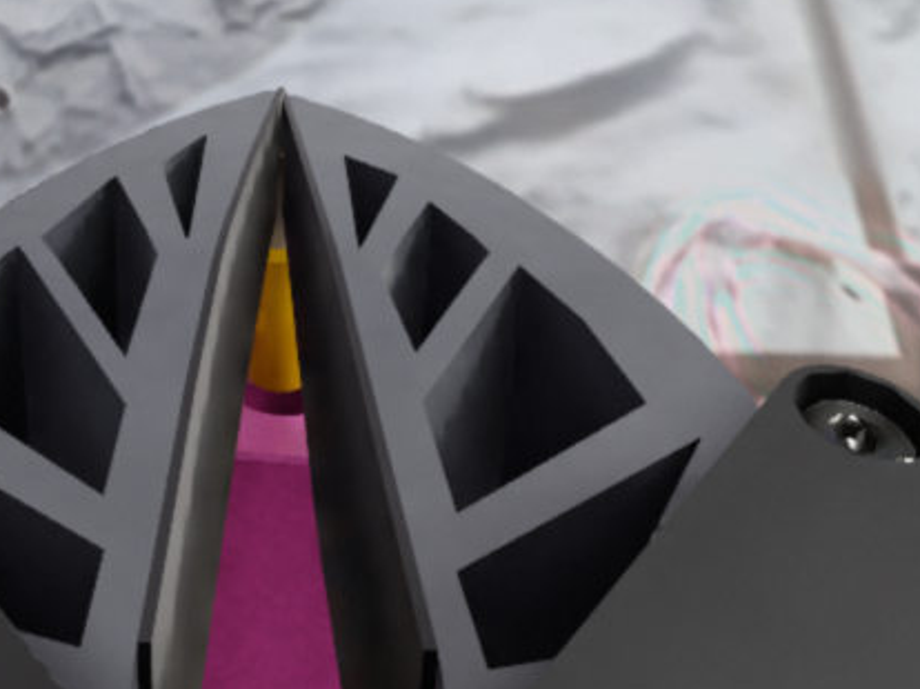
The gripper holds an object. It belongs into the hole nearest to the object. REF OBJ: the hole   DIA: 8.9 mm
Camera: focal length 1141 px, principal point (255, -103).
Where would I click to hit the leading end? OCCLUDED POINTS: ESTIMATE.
(280, 367)
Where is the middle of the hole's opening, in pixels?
(274, 398)
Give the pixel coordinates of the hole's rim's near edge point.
(272, 414)
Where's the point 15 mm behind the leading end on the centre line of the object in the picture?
(278, 249)
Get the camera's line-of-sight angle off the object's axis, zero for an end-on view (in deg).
50
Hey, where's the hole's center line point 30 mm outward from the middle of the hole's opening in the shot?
(307, 117)
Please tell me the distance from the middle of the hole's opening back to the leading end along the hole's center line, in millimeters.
3
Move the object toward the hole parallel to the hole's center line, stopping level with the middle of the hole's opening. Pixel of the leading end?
(277, 392)
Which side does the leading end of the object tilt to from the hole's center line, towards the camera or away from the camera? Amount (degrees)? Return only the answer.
22° away
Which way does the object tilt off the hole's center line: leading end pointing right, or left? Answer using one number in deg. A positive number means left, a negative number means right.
-7
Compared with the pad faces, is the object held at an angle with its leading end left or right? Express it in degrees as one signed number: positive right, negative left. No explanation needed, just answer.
+2
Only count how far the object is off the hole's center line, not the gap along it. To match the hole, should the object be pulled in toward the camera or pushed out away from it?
Pulled in
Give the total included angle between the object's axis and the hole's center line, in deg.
23
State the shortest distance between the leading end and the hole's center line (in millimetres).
2
